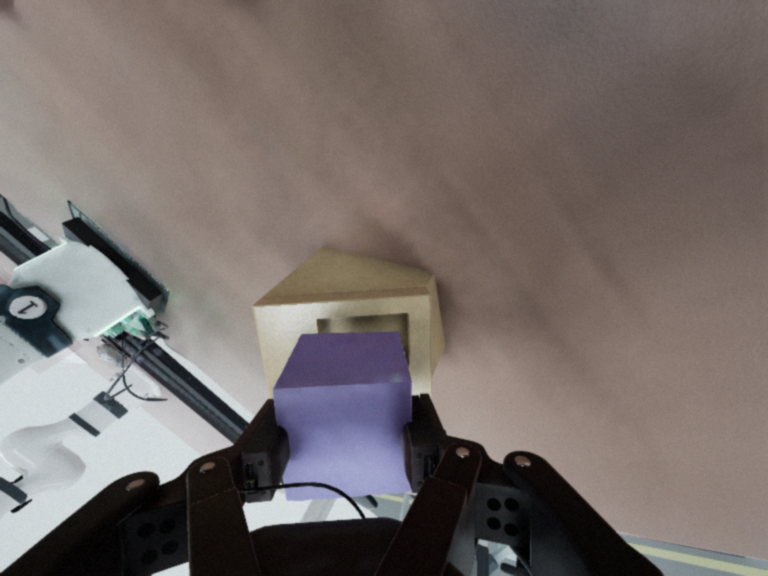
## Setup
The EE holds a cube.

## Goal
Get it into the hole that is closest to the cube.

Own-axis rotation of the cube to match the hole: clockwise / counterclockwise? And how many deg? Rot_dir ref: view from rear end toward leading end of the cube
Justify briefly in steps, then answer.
Across its leading end, its midline runs from (304, 375) to (398, 372)
Matched to the hole, that would run from (304, 377) to (398, 369)
So it's rolled about 3° clockwise
Final answer: Counterclockwise, 3°
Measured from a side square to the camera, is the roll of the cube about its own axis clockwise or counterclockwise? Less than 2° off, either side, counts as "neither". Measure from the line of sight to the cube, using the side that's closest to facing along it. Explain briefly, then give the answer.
Across its leading end, its midline runs from (304, 375) to (398, 372)
Square to the camera, that would run from (303, 370) to (398, 376)
So it's rolled about 6° counterclockwise
Final answer: Counterclockwise
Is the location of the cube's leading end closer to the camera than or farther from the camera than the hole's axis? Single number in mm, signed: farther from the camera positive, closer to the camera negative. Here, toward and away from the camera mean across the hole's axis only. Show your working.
Leading end at (351, 373), hole at (365, 356)
Gap along the axis ≈ 26.4 mm
Pushed straight in, it lands at (354, 353)
Its miss has a component of 1.8 px closer to the camera
Scale that way ≈ 1.25 px/mm
Offset = 1.8 / 1.25 = 1.4 mm
Final answer: -1.4
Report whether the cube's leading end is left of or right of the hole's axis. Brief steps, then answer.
Leading end at (351, 373), hole at (365, 356)
Gap along the axis ≈ 26.4 mm
Pushed straight in, it lands at (354, 353)
Its miss has a component of 11.7 px left
Scale that way ≈ 1.39 px/mm
Offset = 11.7 / 1.39 = 8.4 mm
Final answer: Left
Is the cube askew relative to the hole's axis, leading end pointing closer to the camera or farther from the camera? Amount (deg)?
Farther, 2°
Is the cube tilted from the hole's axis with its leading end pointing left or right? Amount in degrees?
Left, 1°
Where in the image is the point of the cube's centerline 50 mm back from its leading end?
(347, 429)
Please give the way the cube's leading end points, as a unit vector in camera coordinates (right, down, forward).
[-0.06, -0.25, 0.97]
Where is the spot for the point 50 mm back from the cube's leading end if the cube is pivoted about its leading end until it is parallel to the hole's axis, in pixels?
(344, 432)
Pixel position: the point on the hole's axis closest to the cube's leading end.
(364, 376)
